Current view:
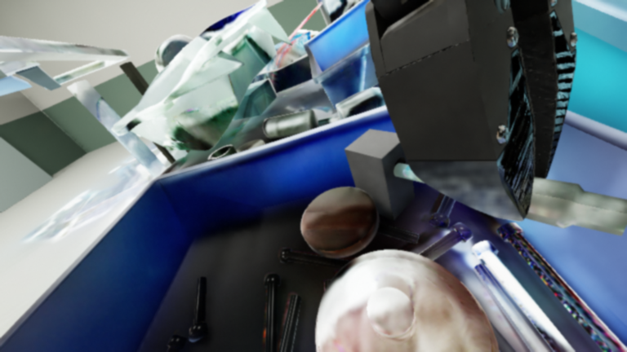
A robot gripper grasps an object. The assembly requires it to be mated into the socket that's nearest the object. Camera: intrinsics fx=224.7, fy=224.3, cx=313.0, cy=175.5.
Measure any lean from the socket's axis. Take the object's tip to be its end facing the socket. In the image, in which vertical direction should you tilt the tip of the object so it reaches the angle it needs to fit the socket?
Up

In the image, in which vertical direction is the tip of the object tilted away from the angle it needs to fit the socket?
Down

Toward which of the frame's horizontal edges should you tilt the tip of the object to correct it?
Toward the top edge

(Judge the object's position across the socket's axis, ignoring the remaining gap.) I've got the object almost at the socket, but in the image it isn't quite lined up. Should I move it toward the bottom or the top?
top

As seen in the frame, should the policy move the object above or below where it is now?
Above

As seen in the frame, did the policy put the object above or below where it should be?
Below

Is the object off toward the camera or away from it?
toward

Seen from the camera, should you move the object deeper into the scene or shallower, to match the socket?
Deeper

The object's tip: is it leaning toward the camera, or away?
away

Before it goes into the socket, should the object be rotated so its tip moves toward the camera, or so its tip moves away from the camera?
It should be rotated so its tip moves toward the camera.
